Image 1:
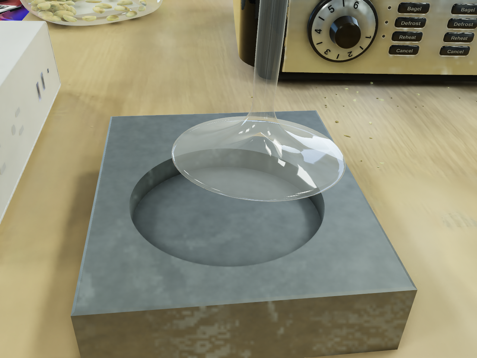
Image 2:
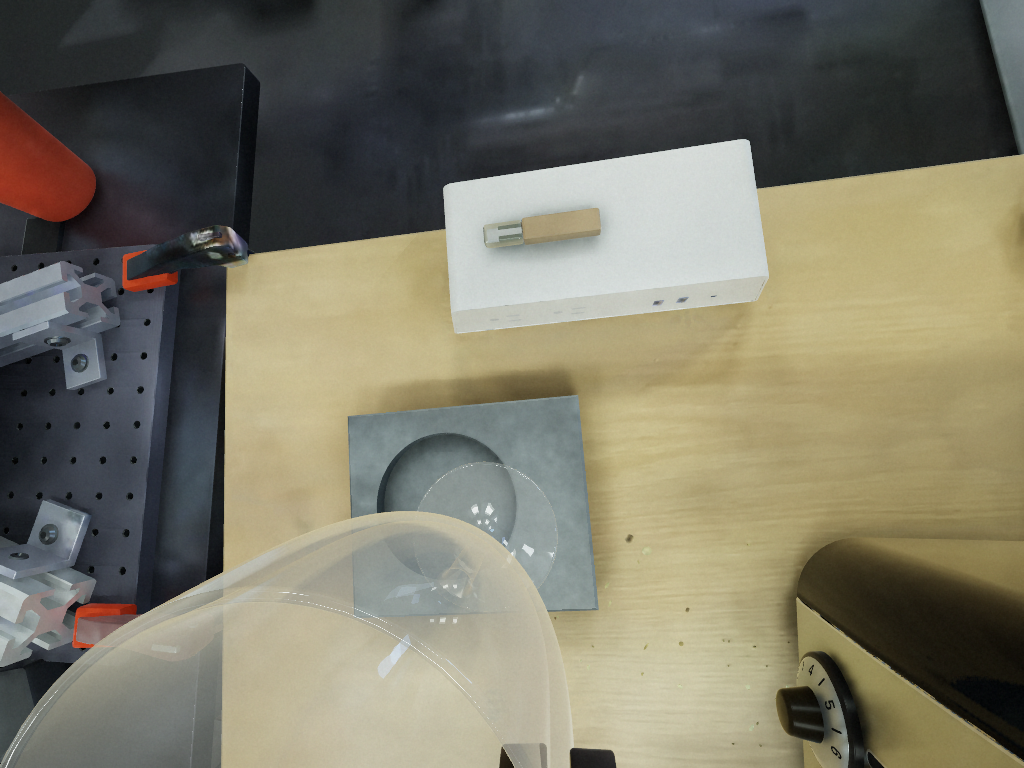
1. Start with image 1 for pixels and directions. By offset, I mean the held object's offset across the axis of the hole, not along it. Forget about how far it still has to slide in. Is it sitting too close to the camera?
No

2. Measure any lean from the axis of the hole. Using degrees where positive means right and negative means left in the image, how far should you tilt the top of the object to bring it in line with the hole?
-2°

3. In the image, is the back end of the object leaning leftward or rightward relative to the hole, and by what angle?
Rightward, 2°

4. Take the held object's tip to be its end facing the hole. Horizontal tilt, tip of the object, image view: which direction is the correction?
Right

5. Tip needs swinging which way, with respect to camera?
Away from the camera.

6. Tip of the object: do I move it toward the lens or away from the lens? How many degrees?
Away from the lens, 4°

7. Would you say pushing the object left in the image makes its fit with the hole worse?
No

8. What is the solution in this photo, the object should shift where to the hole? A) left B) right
A

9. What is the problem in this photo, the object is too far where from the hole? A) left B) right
B
